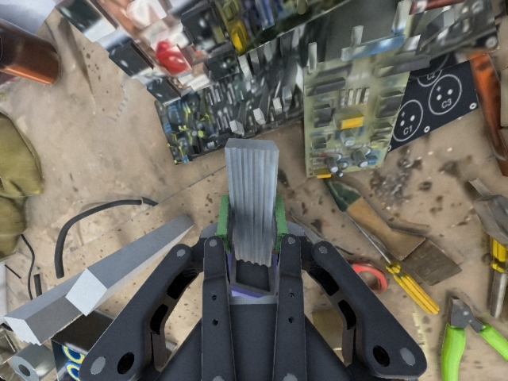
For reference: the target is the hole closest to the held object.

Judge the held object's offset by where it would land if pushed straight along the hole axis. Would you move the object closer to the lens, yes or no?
Yes
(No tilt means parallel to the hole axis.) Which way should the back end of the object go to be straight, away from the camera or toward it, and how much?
Toward the camera, 15 degrees.
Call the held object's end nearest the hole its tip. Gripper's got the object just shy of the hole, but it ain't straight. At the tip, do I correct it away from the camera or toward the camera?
Away
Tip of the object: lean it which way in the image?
Left
